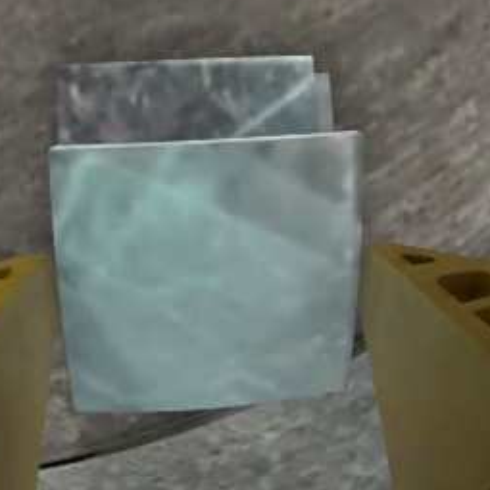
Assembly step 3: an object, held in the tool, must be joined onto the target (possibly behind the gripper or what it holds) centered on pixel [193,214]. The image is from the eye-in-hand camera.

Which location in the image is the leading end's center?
(208, 285)
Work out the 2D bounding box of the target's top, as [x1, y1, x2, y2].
[56, 52, 328, 352]
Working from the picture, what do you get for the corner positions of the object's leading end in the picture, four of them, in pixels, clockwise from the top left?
(51, 142), (354, 131), (340, 386), (80, 395)
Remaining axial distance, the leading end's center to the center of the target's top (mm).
Unclear from nearly end-on: about 0 to 12 mm. A look from the side would help.
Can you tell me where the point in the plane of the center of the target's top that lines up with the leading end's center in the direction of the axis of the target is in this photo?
(208, 275)
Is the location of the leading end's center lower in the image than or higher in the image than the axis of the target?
Lower
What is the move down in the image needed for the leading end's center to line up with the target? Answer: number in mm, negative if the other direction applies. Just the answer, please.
-15.0
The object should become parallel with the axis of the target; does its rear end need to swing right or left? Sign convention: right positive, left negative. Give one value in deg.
-1.7
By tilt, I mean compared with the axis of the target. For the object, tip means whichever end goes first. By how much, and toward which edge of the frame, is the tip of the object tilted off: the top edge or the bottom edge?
6.8° toward the top edge
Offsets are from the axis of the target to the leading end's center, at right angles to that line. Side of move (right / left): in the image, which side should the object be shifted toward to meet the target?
Left
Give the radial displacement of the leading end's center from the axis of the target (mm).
15.5 mm
